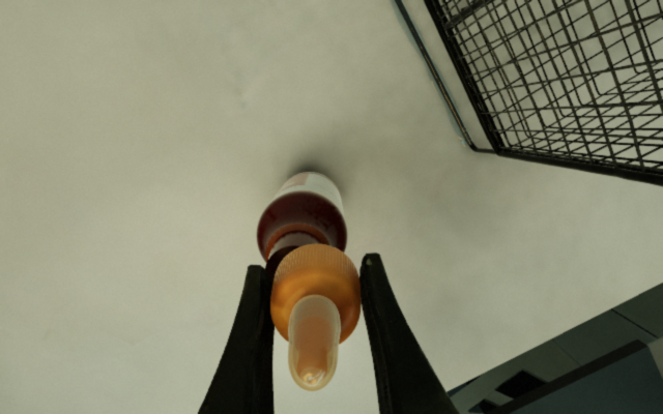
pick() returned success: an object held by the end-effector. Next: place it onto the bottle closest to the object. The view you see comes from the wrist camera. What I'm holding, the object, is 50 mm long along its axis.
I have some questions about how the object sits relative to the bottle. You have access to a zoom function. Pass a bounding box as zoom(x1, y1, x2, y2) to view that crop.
zoom(170, 170, 400, 400)
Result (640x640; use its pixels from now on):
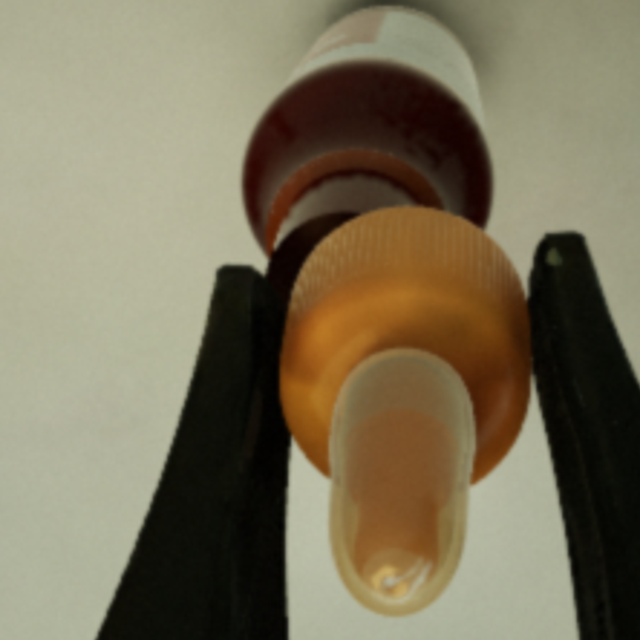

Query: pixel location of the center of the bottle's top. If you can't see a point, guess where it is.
(348,291)

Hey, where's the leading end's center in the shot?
(409,316)

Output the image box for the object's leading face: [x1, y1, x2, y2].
[290, 205, 526, 419]

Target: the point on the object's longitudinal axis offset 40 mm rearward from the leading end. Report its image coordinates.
(399,509)

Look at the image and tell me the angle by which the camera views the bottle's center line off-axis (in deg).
25°

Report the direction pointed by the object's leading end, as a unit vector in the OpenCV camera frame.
[-0.02, -0.23, 0.97]

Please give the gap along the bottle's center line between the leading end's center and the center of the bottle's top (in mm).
7 mm

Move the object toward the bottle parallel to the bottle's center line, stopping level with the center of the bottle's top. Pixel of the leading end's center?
(410,294)

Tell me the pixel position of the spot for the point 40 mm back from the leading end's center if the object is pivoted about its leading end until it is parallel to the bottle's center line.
(397,505)

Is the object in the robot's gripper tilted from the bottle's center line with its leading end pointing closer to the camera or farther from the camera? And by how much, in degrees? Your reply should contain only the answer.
Closer, 1°

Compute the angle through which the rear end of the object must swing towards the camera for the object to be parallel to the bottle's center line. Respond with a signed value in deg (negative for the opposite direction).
1

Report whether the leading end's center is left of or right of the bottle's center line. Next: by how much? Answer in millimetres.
Right, 9 mm

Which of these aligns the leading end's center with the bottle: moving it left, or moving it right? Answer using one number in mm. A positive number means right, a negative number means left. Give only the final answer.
-9
